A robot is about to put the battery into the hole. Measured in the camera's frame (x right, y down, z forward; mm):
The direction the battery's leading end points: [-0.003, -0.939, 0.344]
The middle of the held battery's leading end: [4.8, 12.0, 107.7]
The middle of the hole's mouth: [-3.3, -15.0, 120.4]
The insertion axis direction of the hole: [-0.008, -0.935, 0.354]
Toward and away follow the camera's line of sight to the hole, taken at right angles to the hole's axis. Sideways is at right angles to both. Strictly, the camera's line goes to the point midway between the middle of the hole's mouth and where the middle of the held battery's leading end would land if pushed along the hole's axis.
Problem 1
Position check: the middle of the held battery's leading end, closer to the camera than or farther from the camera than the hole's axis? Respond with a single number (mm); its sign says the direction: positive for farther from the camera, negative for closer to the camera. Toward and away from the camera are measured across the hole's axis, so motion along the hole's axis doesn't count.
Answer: -2

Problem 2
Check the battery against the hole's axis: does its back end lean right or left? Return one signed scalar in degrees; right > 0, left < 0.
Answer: 0

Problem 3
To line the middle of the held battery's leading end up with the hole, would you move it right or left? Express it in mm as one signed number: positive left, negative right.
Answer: 8

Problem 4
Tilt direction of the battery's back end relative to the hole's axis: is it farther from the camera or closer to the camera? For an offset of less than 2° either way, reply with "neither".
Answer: neither
